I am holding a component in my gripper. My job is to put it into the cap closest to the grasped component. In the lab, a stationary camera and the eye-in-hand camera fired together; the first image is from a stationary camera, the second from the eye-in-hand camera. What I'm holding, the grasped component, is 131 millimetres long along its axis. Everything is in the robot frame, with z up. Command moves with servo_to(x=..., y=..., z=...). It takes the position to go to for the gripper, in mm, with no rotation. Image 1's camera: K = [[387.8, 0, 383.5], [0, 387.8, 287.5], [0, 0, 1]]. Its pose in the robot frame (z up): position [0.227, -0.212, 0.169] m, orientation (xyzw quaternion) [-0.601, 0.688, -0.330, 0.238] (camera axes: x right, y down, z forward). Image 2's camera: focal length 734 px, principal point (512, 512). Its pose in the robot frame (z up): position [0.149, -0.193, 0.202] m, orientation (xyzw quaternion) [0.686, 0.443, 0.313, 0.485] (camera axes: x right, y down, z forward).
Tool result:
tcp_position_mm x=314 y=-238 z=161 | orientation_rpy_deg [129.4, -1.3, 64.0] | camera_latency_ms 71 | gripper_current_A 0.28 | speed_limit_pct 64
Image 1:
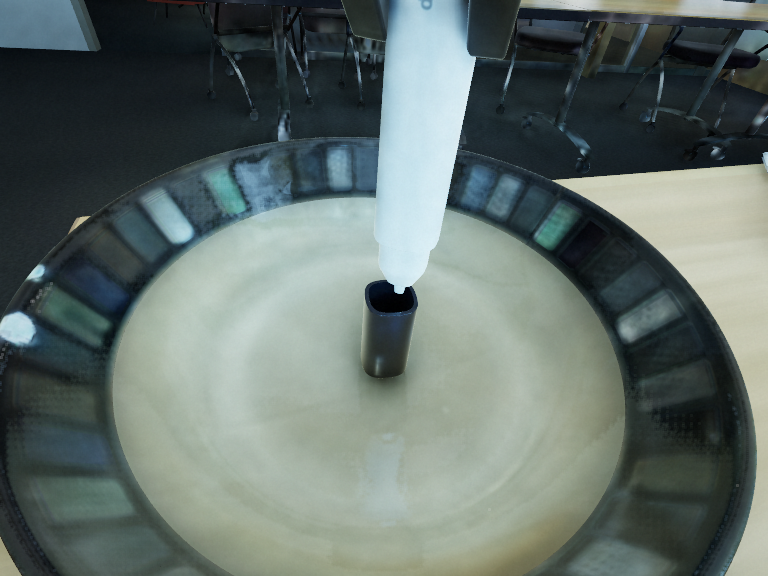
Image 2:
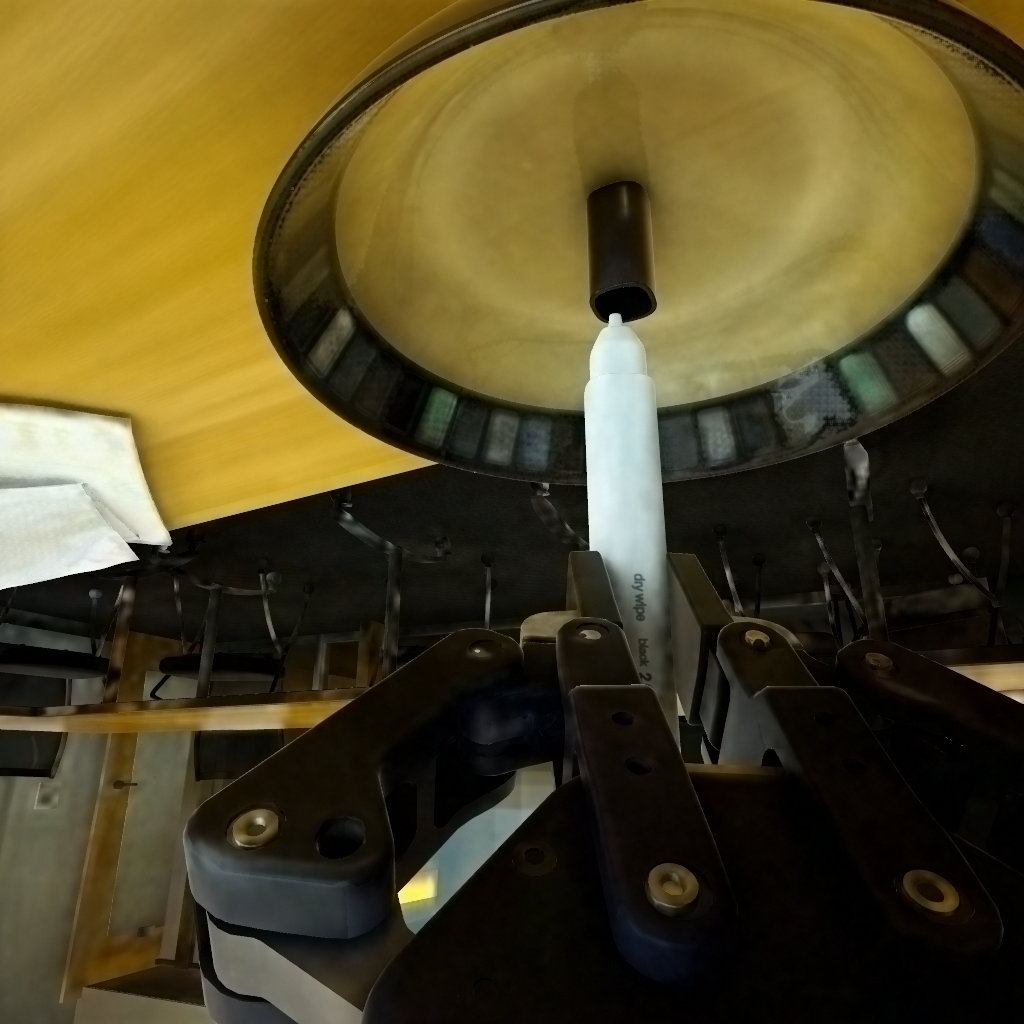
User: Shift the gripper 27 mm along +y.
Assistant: servo_to(x=314, y=-211, z=161)
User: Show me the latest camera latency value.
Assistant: 71 ms
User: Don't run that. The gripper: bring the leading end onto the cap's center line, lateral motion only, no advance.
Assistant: servo_to(x=317, y=-236, z=161)
